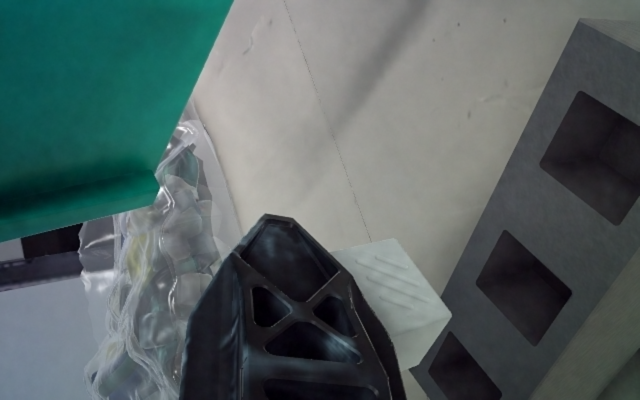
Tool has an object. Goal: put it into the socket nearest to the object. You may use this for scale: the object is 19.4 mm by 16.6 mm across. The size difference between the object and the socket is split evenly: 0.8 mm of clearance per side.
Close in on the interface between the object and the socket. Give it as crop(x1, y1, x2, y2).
crop(260, 20, 640, 400)
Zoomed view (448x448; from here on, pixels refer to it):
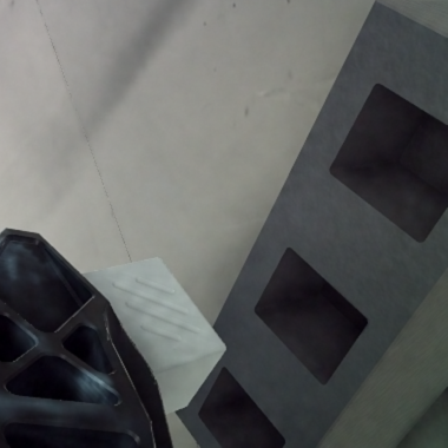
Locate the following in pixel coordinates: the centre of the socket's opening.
[305, 315]
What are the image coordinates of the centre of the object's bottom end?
[174, 331]
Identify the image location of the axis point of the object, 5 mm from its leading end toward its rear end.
[150, 337]
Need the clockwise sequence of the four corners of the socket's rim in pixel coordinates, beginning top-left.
[288, 245], [369, 320], [324, 387], [253, 310]
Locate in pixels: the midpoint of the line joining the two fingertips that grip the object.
[27, 290]
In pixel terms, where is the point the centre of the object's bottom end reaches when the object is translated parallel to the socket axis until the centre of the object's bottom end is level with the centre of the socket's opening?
[312, 292]
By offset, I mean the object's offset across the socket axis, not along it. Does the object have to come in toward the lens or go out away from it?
out
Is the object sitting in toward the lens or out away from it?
in
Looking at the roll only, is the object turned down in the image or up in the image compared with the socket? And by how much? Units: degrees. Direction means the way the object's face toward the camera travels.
Down, 6°
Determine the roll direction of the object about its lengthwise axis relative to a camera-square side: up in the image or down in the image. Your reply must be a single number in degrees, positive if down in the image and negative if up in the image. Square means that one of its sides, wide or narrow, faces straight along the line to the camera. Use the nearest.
-28
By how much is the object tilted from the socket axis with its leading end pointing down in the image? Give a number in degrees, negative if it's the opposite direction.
-1
